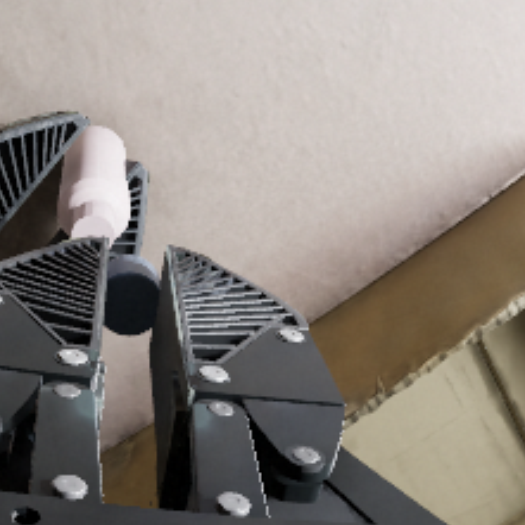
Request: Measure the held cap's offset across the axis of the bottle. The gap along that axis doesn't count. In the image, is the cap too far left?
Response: No
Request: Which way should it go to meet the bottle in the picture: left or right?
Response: Left
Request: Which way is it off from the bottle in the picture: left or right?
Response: Right
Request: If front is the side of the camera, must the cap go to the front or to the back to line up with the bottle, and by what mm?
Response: To the front, 1.6 mm.
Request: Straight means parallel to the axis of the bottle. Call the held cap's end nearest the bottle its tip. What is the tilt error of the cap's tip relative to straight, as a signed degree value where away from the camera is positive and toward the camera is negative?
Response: +7°
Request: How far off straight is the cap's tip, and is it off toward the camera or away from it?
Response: 7°, away from the camera
